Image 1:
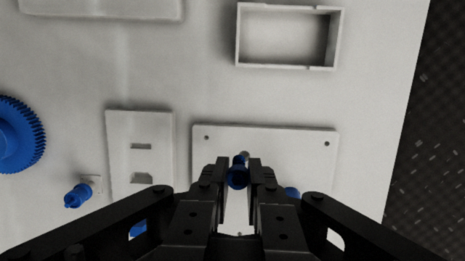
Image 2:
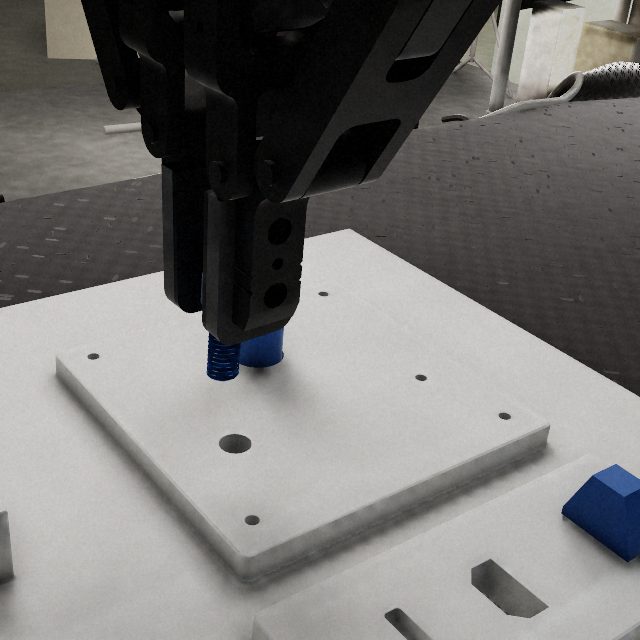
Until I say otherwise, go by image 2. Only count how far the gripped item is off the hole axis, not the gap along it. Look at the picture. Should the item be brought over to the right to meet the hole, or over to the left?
right
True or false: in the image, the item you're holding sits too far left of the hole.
True
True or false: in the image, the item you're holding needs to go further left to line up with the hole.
False
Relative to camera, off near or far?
Near
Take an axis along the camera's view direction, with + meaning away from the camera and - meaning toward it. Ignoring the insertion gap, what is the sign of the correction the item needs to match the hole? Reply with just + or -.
+
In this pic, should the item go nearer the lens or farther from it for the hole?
Farther
